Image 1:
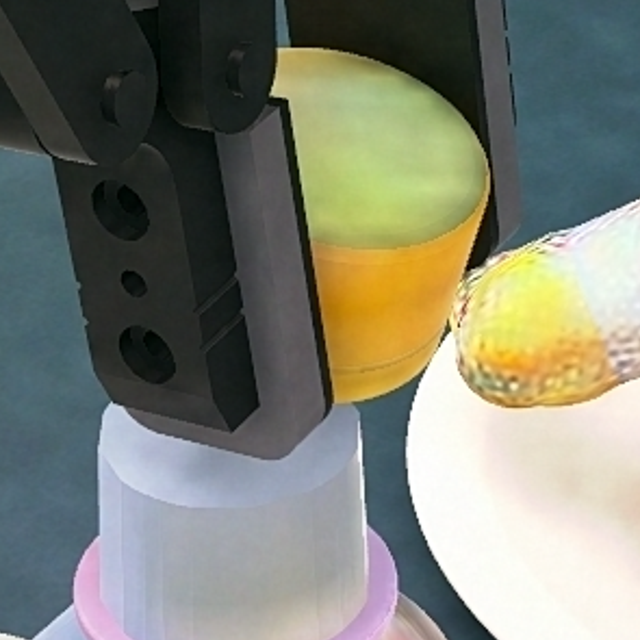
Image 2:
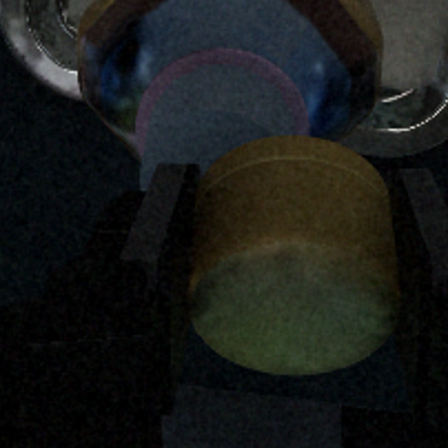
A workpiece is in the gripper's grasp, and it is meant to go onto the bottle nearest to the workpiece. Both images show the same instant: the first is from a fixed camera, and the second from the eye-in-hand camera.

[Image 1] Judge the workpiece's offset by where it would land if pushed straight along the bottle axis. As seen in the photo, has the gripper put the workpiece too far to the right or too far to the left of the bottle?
It has put it too far to the right.

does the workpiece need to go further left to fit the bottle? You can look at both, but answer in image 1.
yes

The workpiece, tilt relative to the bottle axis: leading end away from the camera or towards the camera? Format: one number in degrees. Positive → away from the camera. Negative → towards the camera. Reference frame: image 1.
10.0

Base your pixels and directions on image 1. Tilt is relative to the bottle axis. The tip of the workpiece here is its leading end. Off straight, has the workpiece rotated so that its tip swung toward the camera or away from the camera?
Away from the camera

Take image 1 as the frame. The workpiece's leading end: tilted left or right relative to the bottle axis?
left

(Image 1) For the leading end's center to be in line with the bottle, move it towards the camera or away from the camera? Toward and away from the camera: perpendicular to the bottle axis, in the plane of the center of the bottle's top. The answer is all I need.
towards
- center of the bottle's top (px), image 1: (229, 430)
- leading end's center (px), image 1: (290, 295)
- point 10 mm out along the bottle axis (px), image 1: (224, 348)
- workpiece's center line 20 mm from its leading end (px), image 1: (332, 149)
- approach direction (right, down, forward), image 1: [0.09, 0.84, 0.53]
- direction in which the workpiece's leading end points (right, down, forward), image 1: [-0.14, 0.73, 0.67]
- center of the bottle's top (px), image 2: (216, 181)
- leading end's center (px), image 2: (291, 206)
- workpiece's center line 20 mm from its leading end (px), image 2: (292, 308)
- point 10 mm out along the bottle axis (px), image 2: (212, 211)
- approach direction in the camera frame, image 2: [0.02, -0.28, 0.96]
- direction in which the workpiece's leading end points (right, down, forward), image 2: [0.02, -0.55, 0.84]
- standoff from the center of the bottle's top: 8.9 mm
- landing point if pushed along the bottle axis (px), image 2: (291, 180)
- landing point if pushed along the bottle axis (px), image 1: (293, 366)
